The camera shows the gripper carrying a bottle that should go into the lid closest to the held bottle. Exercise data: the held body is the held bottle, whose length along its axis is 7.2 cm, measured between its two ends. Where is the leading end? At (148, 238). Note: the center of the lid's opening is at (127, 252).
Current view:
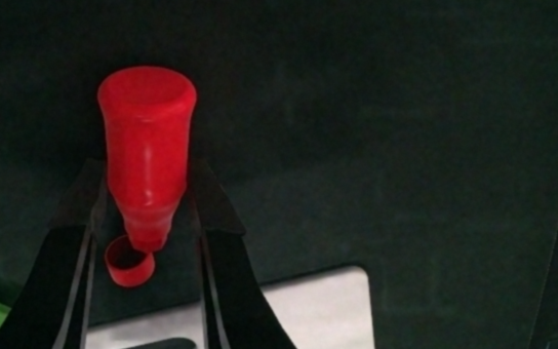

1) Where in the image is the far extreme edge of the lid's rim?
(123, 237)

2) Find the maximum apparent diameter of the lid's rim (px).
40

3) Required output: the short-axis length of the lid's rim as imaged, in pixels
31

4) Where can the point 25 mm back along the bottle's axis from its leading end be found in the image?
(147, 195)

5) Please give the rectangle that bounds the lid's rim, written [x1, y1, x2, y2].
[108, 236, 146, 268]

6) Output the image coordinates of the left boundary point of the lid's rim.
(108, 258)

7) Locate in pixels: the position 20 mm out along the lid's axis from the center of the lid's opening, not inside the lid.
(117, 221)

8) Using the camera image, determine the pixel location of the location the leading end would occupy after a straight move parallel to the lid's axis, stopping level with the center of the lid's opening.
(150, 249)

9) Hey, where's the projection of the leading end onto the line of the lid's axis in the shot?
(123, 241)

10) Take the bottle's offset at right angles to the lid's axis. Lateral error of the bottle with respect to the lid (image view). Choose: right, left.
Right

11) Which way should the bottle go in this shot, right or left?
It should go left.
